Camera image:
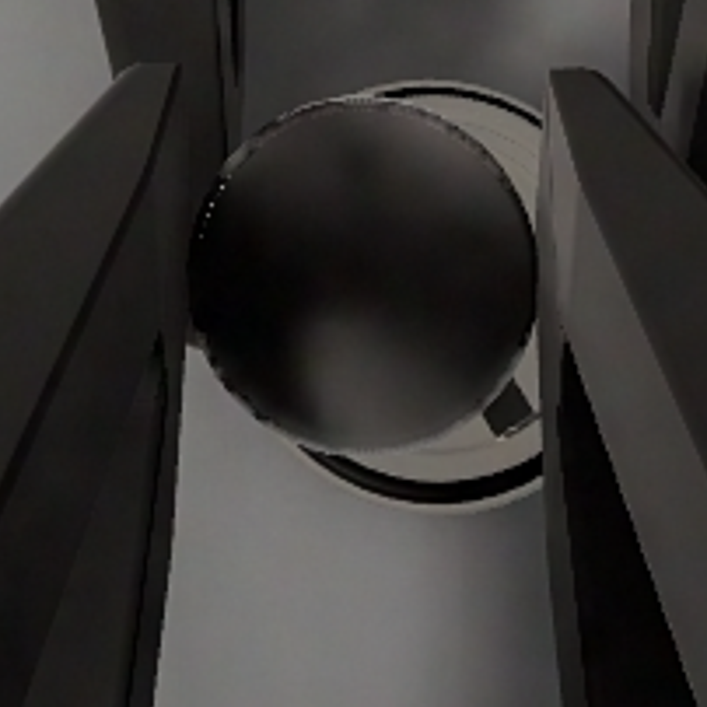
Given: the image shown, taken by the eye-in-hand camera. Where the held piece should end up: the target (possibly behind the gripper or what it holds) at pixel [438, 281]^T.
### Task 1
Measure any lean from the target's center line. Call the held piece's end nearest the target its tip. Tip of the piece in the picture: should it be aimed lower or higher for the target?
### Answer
lower
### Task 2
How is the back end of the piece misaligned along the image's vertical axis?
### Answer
Tilted down
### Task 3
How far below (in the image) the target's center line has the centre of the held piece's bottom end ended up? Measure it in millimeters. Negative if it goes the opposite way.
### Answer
1.1
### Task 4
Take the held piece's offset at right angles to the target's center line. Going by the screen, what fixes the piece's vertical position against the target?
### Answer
Bring it higher
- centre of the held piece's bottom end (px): [362, 268]
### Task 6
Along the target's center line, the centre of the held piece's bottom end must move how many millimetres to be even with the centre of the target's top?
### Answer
Unclear when looking along the axis: about 10 to 26 mm. A side view would settle it.
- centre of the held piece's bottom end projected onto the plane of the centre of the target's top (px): [354, 297]
